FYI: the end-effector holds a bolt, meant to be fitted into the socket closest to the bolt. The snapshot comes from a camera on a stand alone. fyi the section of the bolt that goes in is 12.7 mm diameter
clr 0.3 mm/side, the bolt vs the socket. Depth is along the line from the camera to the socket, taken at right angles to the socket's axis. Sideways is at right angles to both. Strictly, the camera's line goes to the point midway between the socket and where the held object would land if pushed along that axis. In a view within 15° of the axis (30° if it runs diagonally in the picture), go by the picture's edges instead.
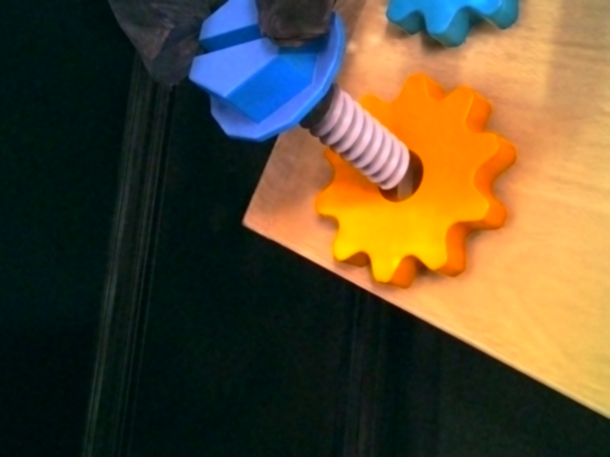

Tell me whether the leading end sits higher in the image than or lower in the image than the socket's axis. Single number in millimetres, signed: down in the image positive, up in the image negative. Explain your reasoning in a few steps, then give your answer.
Leading end at x=393, y=170, socket at x=399, y=175
Gap along the axis ≈ 3.7 mm
Pushed straight in, it lands at x=401, y=174
Its miss has a component of 2.3 px up in the image
Scale that way ≈ 4.04 px/mm
Offset = 2.3 / 4.04 = 0.6 mm
=> -0.6
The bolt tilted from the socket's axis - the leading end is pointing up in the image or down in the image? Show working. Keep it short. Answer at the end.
Leading end at x=393, y=170
50 mm back along its center line: x=266, y=64
If it were straight, that would be at x=254, y=102
The difference has a component of 39.7 px up in the image
At about 4.93 px/mm, that's 39.7 / 4.93 = 8.1 mm
Its rear end leans asin(8.1 / 50) = 9° that way, so its leading end points down in the image
=> Down
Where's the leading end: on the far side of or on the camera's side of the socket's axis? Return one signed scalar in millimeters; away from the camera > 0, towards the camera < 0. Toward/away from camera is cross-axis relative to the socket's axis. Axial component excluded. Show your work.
Leading end at x=393, y=170, socket at x=399, y=175
Gap along the axis ≈ 3.7 mm
Pushed straight in, it lands at x=401, y=174
Its miss has a component of 1.0 px towards the camera
Scale that way ≈ 3.18 px/mm
Offset = 1.0 / 3.18 = 0.3 mm
=> -0.3
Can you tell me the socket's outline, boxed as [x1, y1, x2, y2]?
[377, 149, 423, 201]
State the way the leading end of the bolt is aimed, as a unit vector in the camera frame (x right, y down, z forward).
[0.59, 0.39, 0.71]
